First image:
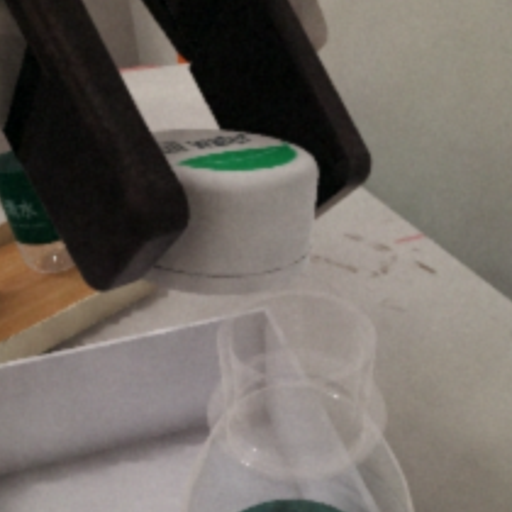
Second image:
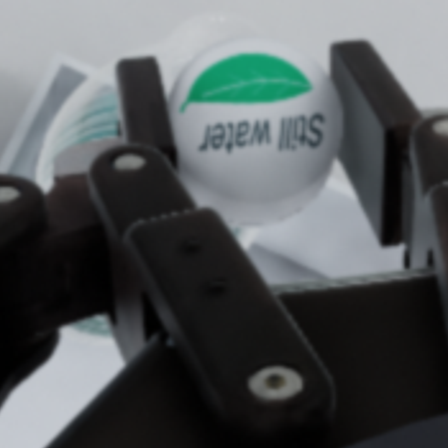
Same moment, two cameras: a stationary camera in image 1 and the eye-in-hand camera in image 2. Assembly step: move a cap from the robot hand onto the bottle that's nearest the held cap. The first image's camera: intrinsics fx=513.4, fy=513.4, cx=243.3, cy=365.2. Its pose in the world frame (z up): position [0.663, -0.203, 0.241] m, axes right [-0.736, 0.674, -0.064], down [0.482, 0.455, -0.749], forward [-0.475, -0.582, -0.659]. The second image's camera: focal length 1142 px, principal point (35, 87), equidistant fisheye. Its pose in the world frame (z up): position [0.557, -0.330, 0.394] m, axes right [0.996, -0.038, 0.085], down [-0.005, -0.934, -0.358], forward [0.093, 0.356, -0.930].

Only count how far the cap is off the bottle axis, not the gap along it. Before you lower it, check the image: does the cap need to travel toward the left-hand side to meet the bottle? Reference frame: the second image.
Yes
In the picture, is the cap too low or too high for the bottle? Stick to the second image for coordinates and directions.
It's too low in the picture.
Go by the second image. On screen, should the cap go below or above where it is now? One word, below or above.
above
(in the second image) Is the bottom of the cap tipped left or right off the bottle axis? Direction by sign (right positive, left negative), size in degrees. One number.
10
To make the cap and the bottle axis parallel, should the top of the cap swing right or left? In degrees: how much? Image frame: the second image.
10 deg right
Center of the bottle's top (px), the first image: (295, 332)
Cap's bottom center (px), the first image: (213, 250)
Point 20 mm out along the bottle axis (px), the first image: (296, 214)
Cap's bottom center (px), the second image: (247, 144)
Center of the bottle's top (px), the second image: (224, 68)
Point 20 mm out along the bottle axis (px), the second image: (249, 28)
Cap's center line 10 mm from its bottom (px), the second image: (252, 126)
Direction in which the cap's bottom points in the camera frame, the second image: [0.08, 0.37, 0.93]
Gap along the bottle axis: 8.2 mm
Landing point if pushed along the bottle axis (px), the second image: (236, 157)
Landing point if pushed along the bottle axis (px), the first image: (217, 291)
